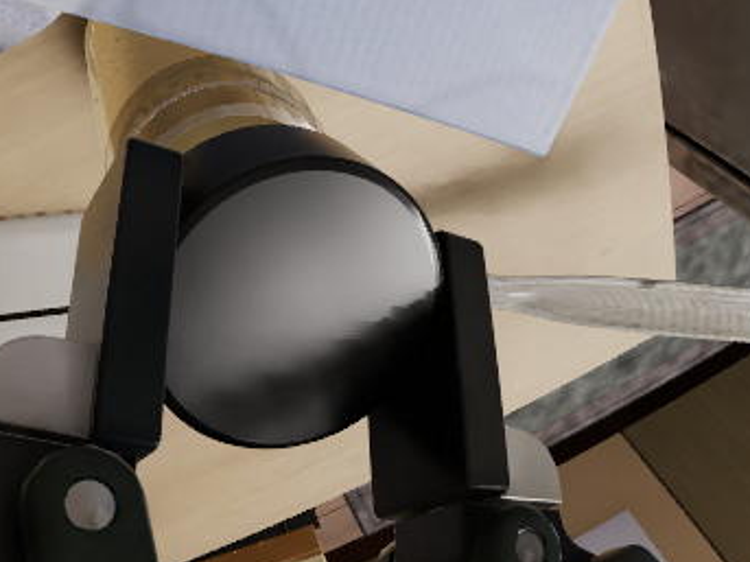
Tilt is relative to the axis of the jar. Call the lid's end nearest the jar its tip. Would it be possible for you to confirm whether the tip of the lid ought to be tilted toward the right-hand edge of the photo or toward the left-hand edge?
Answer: It ought to be tilted toward the right-hand edge.
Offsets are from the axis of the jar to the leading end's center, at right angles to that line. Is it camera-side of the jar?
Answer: Yes.
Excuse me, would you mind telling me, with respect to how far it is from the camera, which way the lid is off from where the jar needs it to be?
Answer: Too near the camera
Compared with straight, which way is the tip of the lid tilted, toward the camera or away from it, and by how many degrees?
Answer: Away from the camera, 6°
